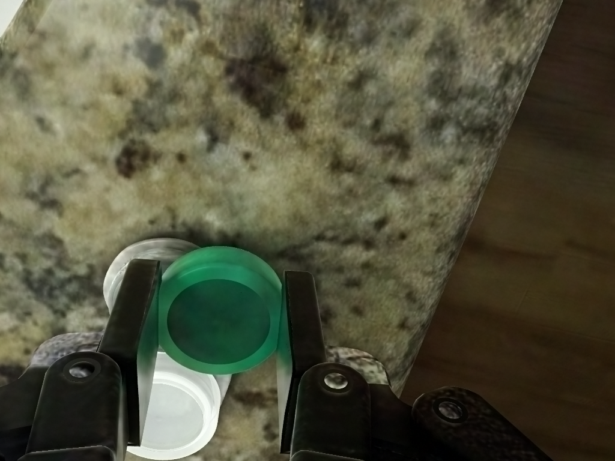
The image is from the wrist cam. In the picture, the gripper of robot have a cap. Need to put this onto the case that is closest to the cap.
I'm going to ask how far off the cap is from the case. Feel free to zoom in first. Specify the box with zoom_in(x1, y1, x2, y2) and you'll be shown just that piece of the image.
zoom_in(70, 121, 410, 461)
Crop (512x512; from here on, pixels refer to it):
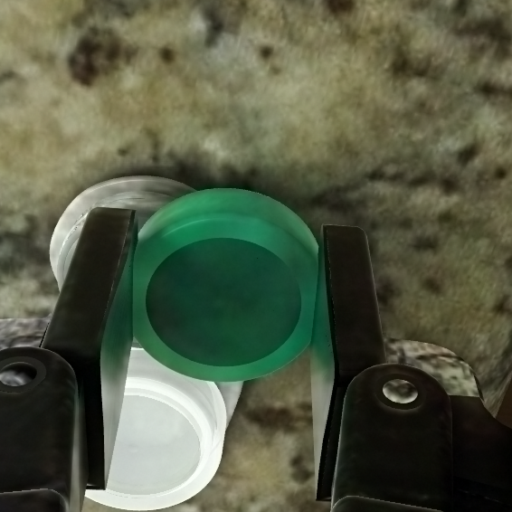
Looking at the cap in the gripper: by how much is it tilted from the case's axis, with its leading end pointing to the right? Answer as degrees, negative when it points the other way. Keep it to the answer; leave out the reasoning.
-3
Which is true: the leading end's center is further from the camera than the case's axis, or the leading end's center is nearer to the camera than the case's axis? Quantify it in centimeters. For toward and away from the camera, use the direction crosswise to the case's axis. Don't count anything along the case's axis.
0.70 cm nearer
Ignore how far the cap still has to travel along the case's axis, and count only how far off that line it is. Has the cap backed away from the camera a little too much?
No
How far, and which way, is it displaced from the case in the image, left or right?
13.1 mm right
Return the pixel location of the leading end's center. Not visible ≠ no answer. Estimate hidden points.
(226, 272)
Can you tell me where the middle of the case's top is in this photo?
(139, 282)
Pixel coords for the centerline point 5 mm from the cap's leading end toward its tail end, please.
(225, 289)
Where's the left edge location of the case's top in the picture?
(56, 263)
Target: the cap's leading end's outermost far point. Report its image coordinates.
(205, 348)
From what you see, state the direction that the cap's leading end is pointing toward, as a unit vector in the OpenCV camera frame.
[-0.07, -0.44, 0.89]
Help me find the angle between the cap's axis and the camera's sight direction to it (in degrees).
33
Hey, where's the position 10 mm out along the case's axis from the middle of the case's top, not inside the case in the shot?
(127, 318)
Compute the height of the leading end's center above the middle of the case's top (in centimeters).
0.17
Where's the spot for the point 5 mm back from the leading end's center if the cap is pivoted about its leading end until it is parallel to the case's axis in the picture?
(223, 289)
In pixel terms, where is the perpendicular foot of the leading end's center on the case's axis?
(137, 288)
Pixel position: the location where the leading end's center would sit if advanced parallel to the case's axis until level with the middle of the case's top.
(227, 266)
